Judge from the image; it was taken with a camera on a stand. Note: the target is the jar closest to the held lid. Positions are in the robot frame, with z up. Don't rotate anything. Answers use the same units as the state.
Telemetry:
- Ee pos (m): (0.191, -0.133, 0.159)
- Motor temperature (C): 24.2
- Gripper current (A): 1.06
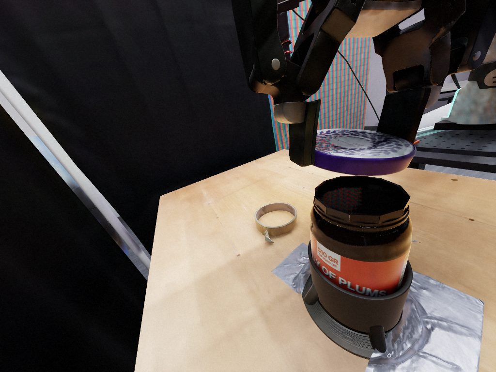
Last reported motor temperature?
24.2 C
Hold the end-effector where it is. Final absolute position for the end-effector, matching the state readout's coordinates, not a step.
(0.191, -0.133, 0.159)
